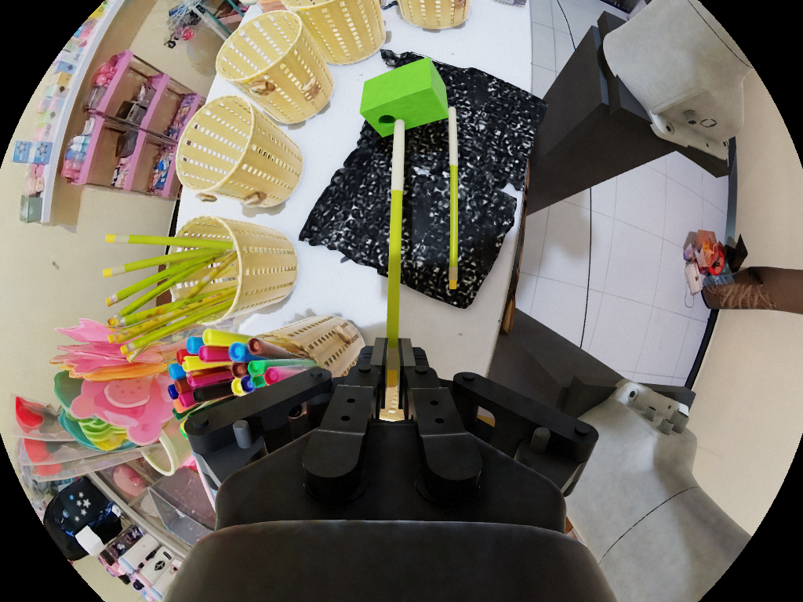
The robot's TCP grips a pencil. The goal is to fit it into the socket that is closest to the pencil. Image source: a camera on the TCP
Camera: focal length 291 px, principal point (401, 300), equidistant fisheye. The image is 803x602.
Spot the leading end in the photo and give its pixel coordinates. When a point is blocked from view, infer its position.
(399, 121)
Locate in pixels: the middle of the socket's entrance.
(387, 121)
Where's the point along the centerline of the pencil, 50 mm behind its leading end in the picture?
(397, 175)
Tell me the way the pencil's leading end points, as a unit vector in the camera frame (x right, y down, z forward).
[0.02, -0.98, 0.18]
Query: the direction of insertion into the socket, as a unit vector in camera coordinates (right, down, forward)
[0.02, -0.99, 0.17]
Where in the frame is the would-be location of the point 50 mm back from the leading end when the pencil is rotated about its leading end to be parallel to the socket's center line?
(397, 176)
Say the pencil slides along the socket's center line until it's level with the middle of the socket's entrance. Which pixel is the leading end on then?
(399, 121)
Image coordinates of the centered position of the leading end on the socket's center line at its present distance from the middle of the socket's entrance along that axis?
(387, 121)
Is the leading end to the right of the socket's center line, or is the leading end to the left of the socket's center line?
Right
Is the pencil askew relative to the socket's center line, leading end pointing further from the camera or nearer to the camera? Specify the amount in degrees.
Further, 1°
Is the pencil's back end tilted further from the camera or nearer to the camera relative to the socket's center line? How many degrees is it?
Nearer, 1°
